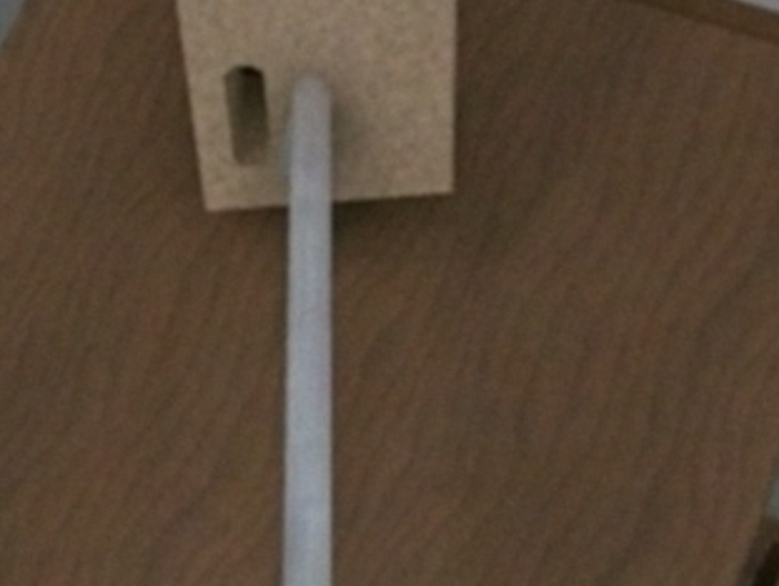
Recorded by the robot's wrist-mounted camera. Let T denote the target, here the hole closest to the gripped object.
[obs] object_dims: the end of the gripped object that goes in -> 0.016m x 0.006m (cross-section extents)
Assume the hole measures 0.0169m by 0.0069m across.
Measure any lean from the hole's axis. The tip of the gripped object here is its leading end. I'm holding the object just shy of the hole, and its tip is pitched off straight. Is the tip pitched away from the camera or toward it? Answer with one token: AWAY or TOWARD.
TOWARD
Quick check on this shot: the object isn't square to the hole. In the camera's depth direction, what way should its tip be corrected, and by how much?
Away from the camera, 6°
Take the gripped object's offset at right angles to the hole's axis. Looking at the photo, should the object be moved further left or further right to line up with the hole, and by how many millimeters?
Further left, 10 mm
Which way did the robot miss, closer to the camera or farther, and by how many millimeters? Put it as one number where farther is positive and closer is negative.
-1 mm
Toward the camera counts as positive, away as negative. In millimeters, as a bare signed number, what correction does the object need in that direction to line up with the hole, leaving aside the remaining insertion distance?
-1
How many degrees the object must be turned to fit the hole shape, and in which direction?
17° counterclockwise
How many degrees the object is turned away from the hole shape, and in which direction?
17° clockwise
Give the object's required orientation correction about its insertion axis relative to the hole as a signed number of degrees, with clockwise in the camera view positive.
-17°
